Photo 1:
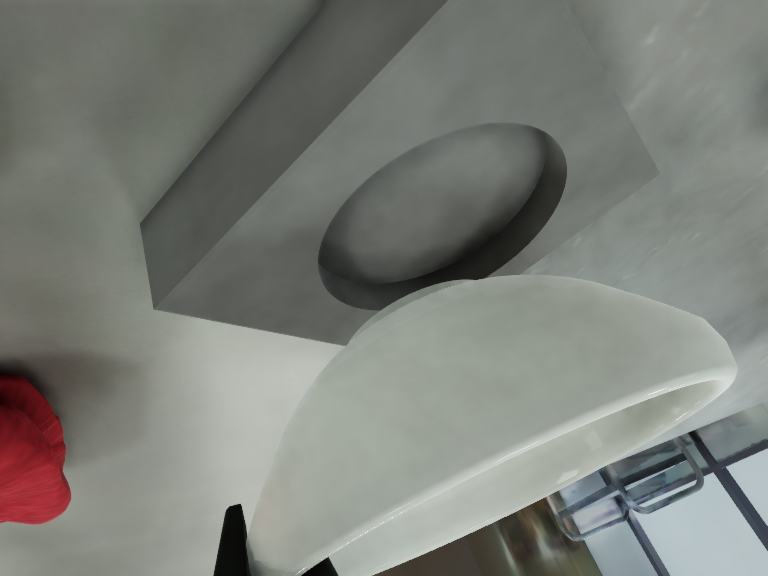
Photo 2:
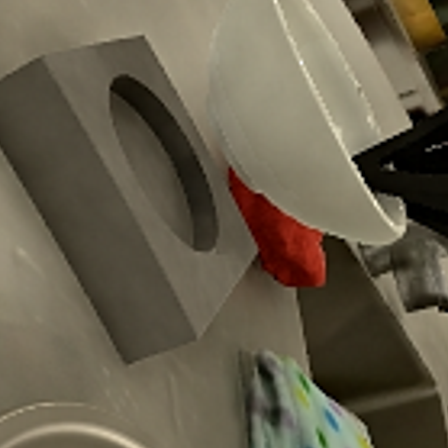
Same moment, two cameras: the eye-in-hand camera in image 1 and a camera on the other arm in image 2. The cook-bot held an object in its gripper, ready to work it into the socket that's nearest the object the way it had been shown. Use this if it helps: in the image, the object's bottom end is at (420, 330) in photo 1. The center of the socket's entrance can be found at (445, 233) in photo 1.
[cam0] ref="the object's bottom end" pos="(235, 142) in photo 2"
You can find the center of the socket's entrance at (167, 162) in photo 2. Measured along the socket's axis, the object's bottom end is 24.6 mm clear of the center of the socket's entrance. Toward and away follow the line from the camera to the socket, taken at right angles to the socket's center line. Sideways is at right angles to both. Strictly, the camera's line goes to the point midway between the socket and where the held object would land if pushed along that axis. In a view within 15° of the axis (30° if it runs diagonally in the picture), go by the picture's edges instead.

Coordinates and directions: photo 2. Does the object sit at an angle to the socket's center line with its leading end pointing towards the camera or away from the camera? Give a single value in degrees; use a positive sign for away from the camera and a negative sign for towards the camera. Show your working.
If it were straight, the object would be seen about 76° from end-on
It's seen about 74° from end-on
Its rear end leans 76 - 74 = 2° towards the camera, so its leading end points away from the camera
=> 2

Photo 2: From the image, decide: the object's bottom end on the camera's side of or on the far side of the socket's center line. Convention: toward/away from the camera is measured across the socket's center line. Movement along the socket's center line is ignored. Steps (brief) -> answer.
Photo 2: leading end at (235, 142), socket at (167, 162)
Photo 1: leading end at (420, 330), socket at (445, 233)
Let g be the gap along the axis, d the offset away from photo 2's camera, and s the offset downward in photo 2
s ≈ 3.6 mm
In photo 2 it looks 29.7 mm out along the axis: 0.95 g + 0.32 d = 29.7
In photo 1 it looks -20.3 mm across the axis (right is positive): -0.97 d - 0.25 s = -20.3
Solving: g = 24.5 mm, d = 20.0 mm
=> far side

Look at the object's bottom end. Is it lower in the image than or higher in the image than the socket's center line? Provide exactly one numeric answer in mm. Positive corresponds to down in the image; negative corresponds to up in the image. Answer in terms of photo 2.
3.6
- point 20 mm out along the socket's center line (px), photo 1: (473, 283)
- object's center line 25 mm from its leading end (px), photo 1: (458, 405)
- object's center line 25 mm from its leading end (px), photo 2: (288, 120)
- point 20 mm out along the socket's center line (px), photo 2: (210, 143)
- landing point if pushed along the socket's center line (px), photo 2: (185, 163)
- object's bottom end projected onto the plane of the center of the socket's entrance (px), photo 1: (391, 266)
